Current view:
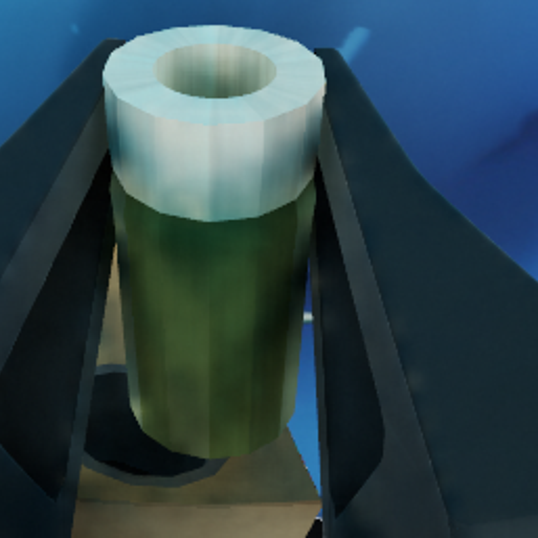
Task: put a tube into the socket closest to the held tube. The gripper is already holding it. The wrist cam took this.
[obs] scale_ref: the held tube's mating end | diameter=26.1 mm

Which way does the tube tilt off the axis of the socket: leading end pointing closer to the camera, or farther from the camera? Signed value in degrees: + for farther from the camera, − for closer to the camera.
12
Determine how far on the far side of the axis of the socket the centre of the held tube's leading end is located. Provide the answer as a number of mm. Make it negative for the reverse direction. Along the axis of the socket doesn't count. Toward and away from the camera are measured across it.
-2.4
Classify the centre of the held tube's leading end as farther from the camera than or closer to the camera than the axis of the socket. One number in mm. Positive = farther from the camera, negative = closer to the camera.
-2.4
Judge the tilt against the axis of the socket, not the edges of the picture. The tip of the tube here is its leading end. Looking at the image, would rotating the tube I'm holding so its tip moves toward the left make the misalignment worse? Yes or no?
No
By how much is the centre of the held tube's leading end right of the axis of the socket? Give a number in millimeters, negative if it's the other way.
9.8
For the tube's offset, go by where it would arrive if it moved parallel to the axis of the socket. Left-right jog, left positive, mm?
9.8 mm
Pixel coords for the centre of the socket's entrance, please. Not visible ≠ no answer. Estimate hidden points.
(140, 421)
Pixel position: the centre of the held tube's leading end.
(212, 398)
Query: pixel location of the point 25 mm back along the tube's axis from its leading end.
(212, 297)
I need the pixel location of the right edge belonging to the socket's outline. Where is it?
(220, 444)
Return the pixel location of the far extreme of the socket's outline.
(158, 377)
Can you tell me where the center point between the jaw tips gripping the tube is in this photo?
(219, 74)
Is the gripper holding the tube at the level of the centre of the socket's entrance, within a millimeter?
no
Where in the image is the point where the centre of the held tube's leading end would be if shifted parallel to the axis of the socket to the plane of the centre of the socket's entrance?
(194, 446)
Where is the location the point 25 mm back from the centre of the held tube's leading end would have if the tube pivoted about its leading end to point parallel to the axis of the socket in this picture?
(253, 285)
